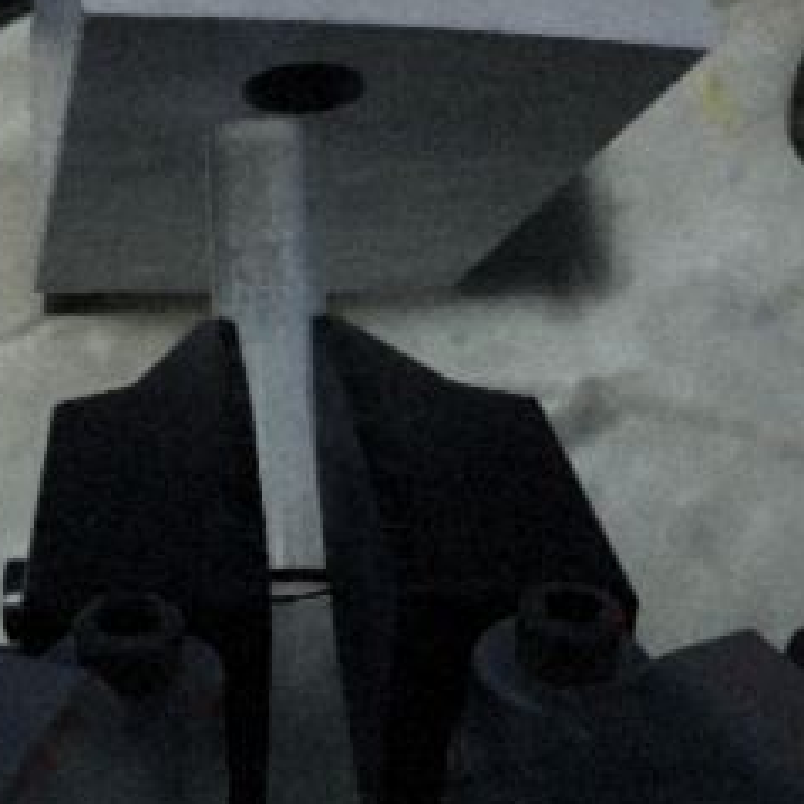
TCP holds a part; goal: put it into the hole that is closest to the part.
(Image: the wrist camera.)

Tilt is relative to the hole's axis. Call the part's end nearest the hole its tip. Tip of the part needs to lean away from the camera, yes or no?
No
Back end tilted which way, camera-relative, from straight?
Toward the camera.
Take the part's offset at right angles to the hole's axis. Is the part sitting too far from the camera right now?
Yes
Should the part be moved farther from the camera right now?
No
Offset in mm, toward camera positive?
-8.0 mm
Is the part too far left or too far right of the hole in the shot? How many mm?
Left, 4.5 mm
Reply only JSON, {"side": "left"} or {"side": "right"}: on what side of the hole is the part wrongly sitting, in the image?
{"side": "left"}
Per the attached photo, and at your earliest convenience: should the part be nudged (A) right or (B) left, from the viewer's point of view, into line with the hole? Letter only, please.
A
